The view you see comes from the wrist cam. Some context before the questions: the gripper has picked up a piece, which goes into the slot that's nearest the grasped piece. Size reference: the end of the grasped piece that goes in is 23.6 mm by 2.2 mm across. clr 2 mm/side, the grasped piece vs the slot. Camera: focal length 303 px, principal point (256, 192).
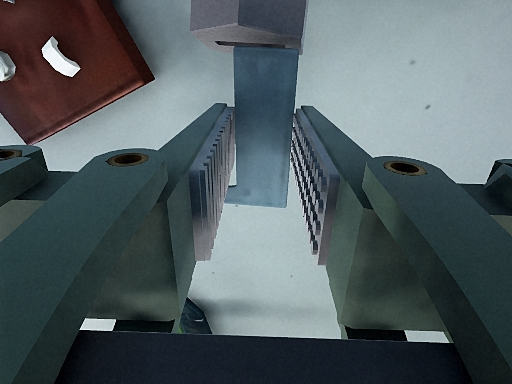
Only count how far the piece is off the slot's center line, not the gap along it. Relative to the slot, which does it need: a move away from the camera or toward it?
away
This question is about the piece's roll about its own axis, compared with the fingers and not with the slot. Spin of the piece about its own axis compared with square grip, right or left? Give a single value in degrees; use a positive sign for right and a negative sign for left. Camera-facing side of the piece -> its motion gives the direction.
-3
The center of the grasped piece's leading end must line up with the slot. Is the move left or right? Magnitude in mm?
left, 5.9 mm
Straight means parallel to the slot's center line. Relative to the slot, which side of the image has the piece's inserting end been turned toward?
Left
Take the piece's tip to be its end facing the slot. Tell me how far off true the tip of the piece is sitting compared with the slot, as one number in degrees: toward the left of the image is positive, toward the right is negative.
2°
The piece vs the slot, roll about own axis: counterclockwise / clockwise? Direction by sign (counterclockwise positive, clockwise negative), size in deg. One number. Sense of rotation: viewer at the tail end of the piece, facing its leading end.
-6
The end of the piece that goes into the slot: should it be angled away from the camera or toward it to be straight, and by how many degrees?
Away from the camera, 18°
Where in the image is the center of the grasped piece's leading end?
(266, 46)
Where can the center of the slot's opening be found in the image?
(250, 45)
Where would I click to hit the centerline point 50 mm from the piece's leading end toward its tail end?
(257, 175)
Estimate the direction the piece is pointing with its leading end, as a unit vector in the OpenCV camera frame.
[0.06, -0.86, -0.50]
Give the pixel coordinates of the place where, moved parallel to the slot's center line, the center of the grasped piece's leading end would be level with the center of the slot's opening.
(267, 35)
